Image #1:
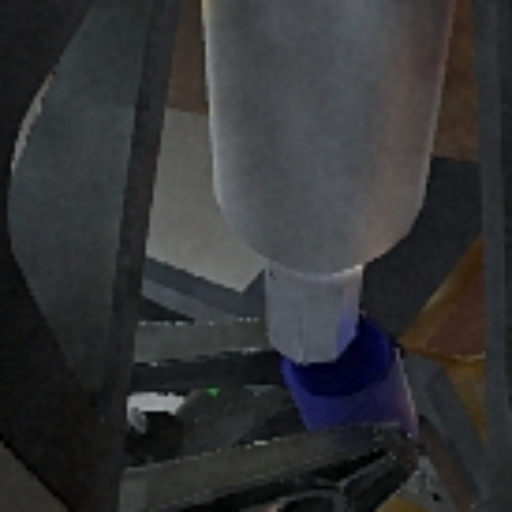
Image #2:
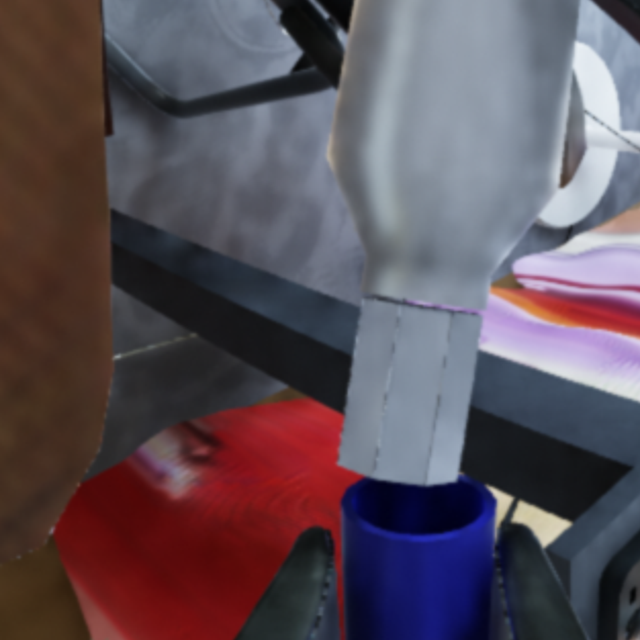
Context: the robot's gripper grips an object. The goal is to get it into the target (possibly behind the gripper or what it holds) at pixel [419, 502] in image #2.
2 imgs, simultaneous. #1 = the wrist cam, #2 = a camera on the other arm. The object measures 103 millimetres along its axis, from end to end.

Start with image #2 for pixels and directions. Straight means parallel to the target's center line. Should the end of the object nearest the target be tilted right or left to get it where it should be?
right
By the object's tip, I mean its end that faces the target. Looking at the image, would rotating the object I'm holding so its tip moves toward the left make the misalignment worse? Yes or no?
Yes
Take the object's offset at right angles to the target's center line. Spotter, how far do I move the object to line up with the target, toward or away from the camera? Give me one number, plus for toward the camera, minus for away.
-2.8 mm
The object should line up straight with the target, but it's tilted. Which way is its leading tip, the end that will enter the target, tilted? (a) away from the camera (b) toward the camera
b
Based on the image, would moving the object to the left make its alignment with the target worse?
Yes
